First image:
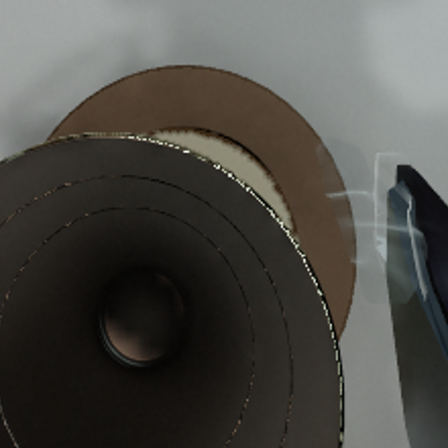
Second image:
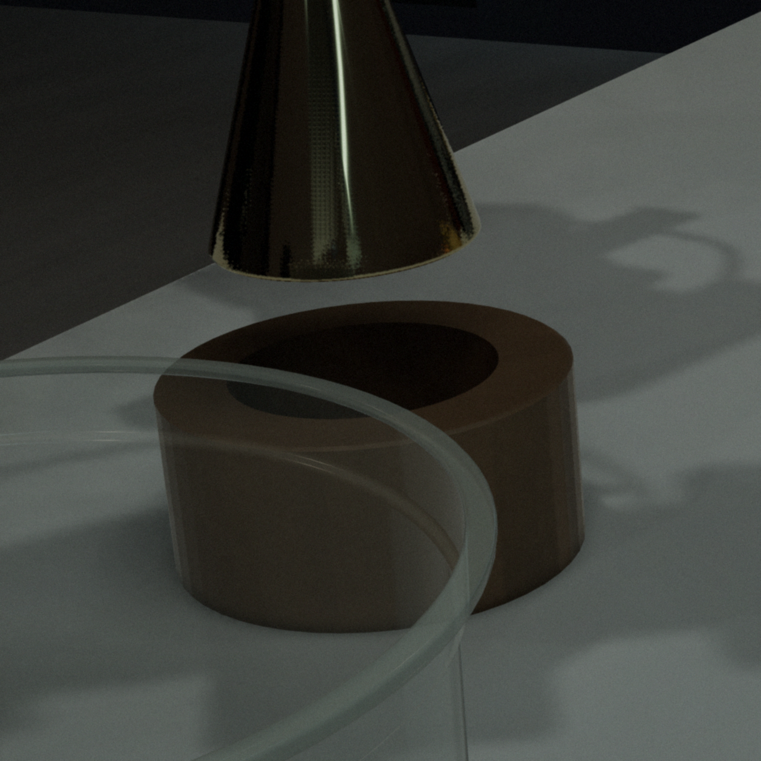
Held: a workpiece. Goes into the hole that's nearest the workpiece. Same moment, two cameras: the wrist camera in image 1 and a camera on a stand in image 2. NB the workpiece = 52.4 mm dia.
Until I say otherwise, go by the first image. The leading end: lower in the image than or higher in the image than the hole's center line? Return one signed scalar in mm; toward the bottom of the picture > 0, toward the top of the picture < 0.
0.8
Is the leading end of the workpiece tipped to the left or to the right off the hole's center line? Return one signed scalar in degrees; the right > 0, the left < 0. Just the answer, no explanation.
-1
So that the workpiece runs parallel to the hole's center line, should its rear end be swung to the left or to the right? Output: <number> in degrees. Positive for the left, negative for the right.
1
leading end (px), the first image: [175, 261]
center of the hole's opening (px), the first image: [181, 246]
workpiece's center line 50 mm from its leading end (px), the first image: [158, 291]
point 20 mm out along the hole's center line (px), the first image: [176, 254]
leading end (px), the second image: [344, 237]
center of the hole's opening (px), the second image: [362, 368]
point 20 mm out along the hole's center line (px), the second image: [352, 271]
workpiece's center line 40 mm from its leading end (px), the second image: [324, 32]
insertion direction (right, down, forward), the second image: [0.09, 0.93, 0.35]
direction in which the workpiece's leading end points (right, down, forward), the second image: [0.09, 0.93, 0.36]
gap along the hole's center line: 27.0 mm
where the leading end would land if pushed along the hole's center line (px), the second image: [358, 369]
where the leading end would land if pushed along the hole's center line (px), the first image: [183, 250]
